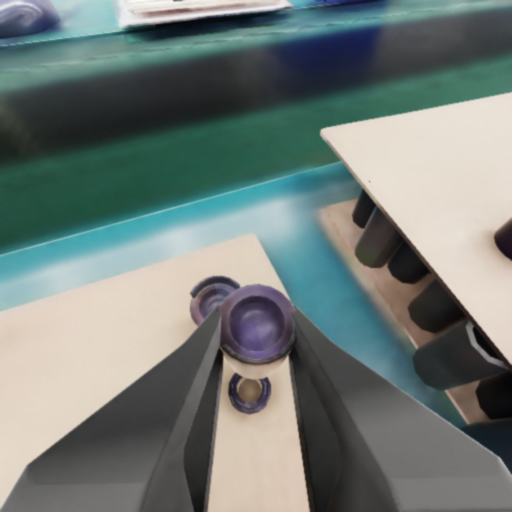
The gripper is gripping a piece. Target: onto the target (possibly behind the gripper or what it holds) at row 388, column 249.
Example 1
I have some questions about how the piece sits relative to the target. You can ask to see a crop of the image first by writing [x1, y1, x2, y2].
[150, 210, 350, 410]
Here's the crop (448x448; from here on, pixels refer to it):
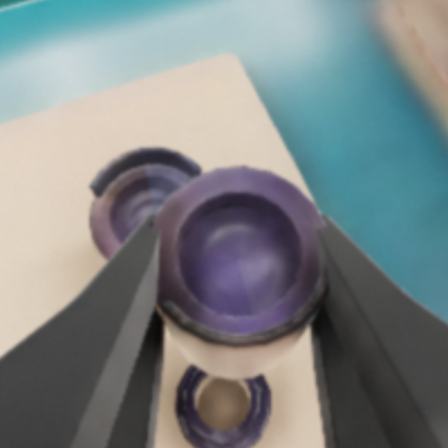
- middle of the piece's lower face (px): (235, 304)
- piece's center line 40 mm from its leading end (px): (238, 257)
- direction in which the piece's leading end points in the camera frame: [-0.01, 0.48, 0.88]
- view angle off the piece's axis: 10.8 deg
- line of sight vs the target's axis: 9.3 deg
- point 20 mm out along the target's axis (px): (222, 383)
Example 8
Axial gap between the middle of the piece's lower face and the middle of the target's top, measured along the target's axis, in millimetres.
Hard to tell when looking along the axis: about 19 to 37 mm. A side view would settle it.
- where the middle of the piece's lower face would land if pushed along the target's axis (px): (234, 344)
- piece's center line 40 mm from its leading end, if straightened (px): (237, 232)
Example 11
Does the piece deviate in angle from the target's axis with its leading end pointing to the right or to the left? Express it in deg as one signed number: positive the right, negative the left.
-0.4
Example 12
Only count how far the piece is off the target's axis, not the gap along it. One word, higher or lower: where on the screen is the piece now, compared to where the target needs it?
higher
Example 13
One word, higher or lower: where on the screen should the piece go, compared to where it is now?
lower
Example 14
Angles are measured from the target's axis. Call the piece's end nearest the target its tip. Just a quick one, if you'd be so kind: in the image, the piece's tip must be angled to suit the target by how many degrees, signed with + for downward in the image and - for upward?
+6.0°
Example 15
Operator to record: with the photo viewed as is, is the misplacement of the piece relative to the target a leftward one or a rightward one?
Rightward
